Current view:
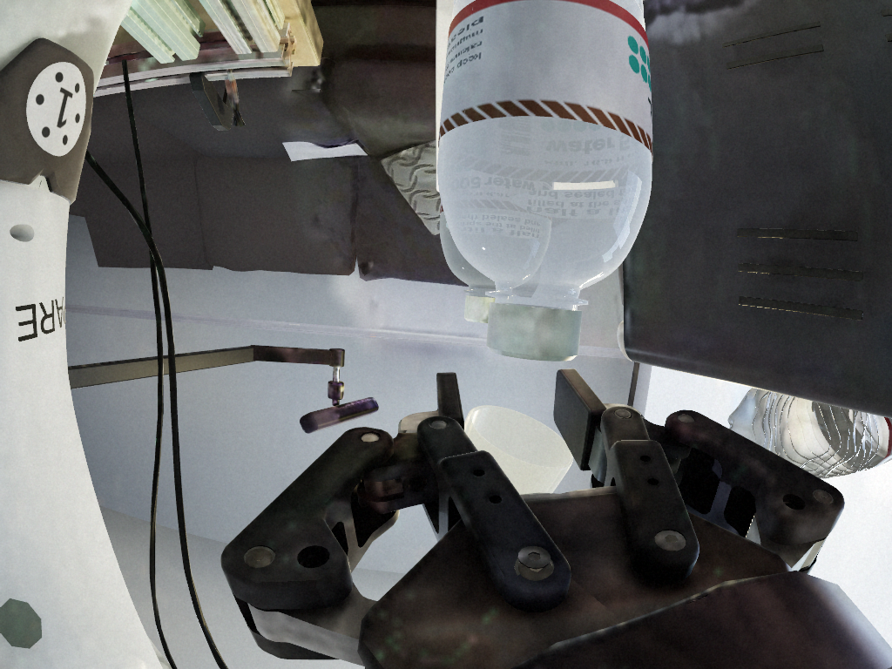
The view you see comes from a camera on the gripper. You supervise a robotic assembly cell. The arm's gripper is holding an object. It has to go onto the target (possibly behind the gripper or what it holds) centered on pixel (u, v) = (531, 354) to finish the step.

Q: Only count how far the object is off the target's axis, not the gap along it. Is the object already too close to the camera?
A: No

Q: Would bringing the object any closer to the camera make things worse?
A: No

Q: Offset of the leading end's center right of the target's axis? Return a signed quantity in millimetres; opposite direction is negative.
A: 0

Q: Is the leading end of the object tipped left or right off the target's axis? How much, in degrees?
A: right, 18°

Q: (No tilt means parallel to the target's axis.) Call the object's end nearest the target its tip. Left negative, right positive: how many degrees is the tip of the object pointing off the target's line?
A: 18°

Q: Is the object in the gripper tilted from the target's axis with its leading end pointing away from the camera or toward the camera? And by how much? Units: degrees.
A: toward, 7°

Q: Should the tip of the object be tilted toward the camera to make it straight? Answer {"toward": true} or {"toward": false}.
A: {"toward": false}

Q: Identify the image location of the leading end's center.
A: (522, 434)

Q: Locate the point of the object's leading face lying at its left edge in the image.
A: (468, 411)

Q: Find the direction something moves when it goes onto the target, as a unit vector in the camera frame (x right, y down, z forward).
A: [0.08, -0.99, -0.10]

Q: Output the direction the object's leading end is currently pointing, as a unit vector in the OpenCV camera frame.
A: [0.35, -0.90, -0.26]

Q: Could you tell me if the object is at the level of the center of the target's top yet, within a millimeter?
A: no

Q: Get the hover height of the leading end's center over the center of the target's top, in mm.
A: 29 mm

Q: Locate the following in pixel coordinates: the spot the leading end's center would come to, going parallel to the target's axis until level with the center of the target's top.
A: (531, 348)
